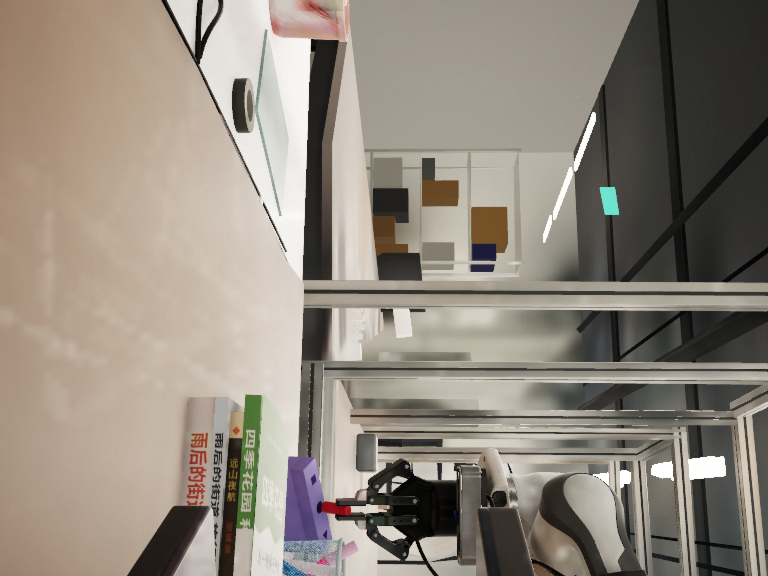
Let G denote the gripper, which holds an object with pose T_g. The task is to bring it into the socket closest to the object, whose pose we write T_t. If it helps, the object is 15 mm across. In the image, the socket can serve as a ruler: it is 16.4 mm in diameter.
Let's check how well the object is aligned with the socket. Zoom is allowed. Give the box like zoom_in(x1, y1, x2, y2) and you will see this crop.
zoom_in(300, 450, 400, 550)
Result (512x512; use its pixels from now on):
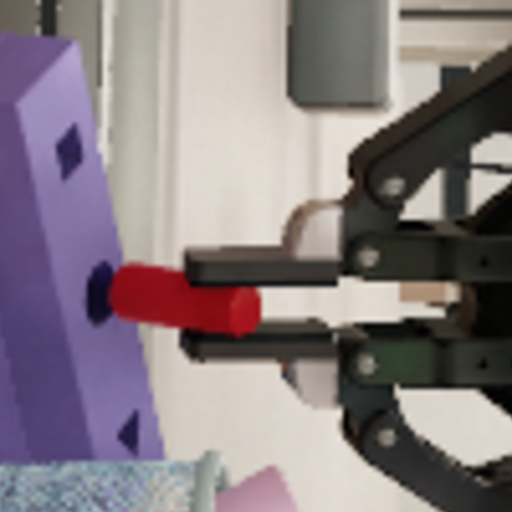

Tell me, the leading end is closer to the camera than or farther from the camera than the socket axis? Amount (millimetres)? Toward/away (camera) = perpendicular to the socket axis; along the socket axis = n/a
Hard to tell from this view: probably between 6.0 mm closer and 6.0 mm farther. A closer look or another angle would help.

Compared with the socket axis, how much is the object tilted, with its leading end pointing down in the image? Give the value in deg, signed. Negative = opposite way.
-1

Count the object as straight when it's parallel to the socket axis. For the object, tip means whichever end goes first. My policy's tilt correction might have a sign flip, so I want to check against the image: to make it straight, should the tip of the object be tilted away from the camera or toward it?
The tip should be tilted toward the camera.
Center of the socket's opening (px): (100,293)
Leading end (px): (123,290)
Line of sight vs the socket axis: 60°
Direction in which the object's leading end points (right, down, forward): [-0.84, 0.01, 0.54]
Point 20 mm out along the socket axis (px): (167,302)
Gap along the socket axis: 5.6 mm
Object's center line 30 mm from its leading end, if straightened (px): (224,303)
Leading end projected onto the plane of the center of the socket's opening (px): (105,288)
